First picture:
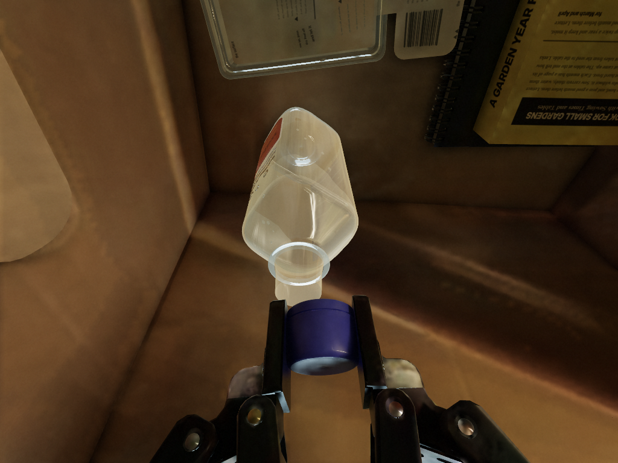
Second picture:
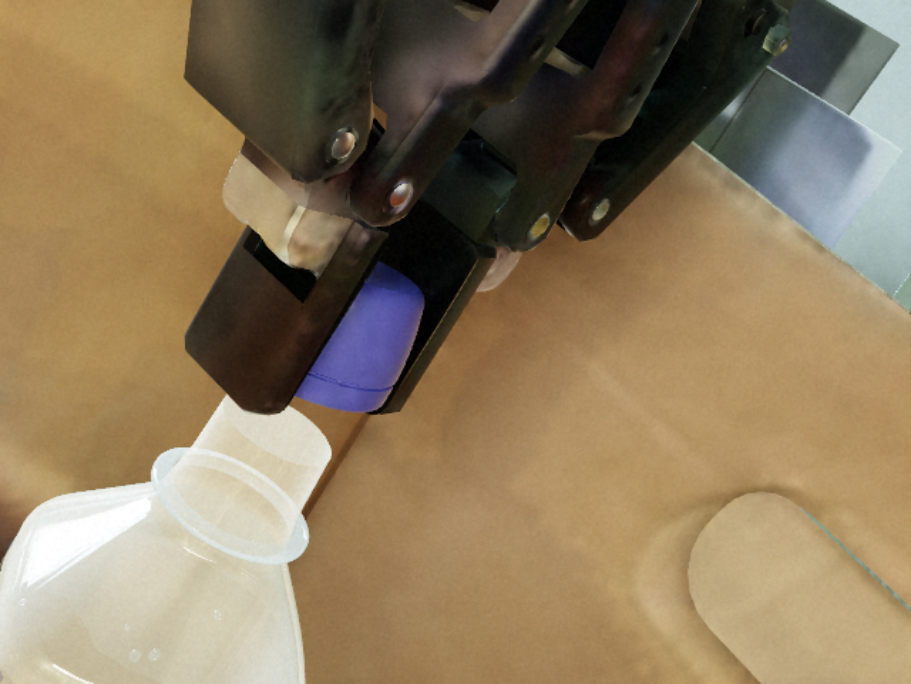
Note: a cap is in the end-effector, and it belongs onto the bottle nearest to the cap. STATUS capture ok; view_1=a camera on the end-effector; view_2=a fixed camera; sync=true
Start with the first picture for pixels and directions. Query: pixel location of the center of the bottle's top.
(298, 293)
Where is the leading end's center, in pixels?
(320, 313)
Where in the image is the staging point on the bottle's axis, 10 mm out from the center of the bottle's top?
(298, 310)
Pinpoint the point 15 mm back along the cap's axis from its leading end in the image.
(322, 348)
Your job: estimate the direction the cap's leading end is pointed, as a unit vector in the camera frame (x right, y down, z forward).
[-0.03, -0.77, 0.64]
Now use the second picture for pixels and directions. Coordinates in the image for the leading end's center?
(305, 375)
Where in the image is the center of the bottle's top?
(278, 427)
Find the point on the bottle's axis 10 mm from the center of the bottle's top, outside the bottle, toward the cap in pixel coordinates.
(303, 384)
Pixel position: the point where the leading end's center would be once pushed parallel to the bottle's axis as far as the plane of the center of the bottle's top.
(261, 449)
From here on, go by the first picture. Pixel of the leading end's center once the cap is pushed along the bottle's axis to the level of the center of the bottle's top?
(318, 283)
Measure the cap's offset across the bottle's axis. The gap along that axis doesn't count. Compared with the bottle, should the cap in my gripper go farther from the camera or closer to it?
It should go farther from the camera.
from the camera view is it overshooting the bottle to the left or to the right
to the right
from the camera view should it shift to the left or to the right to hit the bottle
to the left
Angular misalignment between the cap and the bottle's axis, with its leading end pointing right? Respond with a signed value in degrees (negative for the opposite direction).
-1
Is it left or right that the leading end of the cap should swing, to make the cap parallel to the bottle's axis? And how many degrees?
1° right
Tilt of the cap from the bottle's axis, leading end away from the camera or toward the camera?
toward
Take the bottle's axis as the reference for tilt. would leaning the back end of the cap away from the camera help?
no
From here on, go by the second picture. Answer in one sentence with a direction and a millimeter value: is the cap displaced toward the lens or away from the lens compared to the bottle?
It is displaced 12 mm toward the lens.
